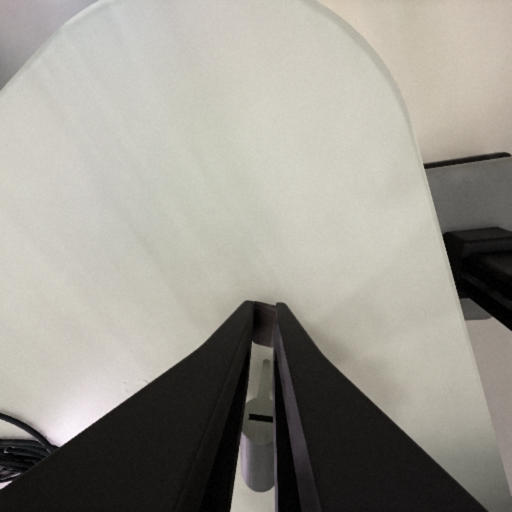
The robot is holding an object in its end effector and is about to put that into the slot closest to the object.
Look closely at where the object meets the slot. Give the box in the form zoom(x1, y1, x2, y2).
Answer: zoom(180, 270, 360, 450)
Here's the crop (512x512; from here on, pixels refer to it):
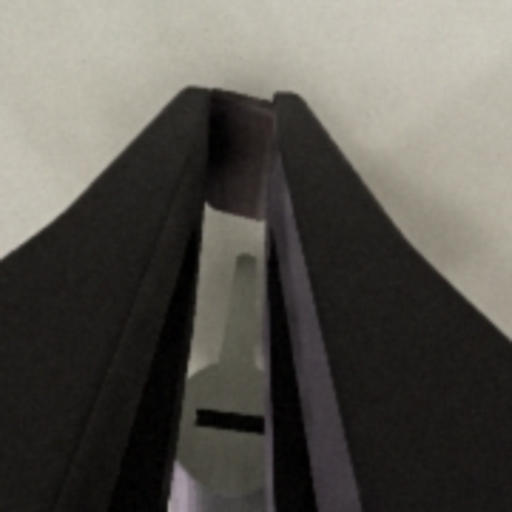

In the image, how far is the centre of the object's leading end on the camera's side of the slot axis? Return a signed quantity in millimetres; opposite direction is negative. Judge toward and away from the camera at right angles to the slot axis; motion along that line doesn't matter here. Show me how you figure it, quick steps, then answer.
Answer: Leading end at [237, 211], slot at [231, 421]
Gap along the axis ≈ 28.3 mm
Pushed straight in, it lands at [234, 356]
Its miss has a component of 64.8 px away from the camera
Scale that way ≈ 6.95 px/mm
Offset = 64.8 / 6.95 = 9.3 mm
=> -9.3

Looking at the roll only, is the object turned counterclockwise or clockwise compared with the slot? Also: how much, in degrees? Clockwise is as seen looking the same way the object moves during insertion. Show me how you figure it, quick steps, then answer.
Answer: Across its leading end, its midline runs from [207, 203] to [267, 220]
Matched to the slot, that would run from [205, 208] to [268, 215]
So it's rolled about 13° clockwise
=> Clockwise, 13°

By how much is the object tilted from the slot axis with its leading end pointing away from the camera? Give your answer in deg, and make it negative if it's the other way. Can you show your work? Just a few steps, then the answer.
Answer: Leading end at [237, 211]
20 mm back along its center line: [239, 99]
If it were straight, that would be at [239, 84]
The difference has a component of 13.2 px toward the camera
At about 4.91 px/mm, that's 13.2 / 4.91 = 2.7 mm
Its rear end leans asin(2.7 / 20) = 8° that way, so its leading end points away from the camera
=> +8

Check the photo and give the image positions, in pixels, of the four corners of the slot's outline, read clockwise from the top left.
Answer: [196, 408], [267, 417], [266, 435], [194, 425]

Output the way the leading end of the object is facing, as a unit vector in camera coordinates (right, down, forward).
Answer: [0.00, 0.86, 0.52]
